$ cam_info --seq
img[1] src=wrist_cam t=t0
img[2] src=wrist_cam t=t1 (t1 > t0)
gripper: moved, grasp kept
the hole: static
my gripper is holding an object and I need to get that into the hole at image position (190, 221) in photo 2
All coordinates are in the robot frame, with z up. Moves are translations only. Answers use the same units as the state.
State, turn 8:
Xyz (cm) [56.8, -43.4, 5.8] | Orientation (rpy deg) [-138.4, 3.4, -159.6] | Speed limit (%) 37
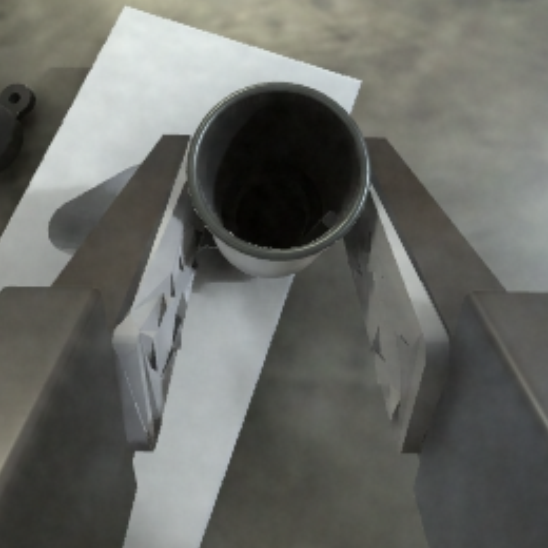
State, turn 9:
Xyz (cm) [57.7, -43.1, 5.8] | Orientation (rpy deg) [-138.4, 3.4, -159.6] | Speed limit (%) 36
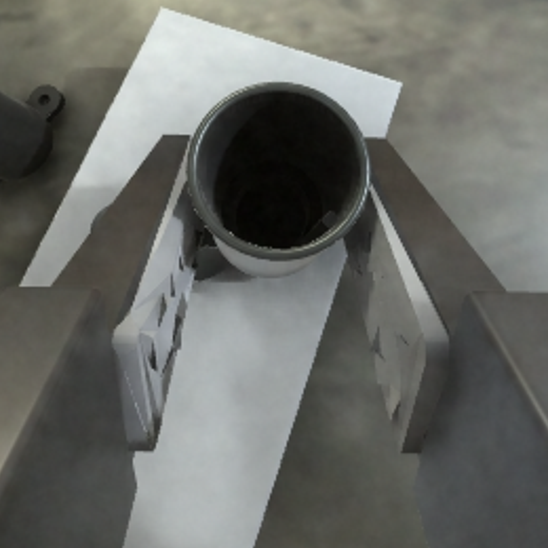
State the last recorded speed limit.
36%
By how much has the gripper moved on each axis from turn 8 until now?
[0.9, 0.3, 0.0]
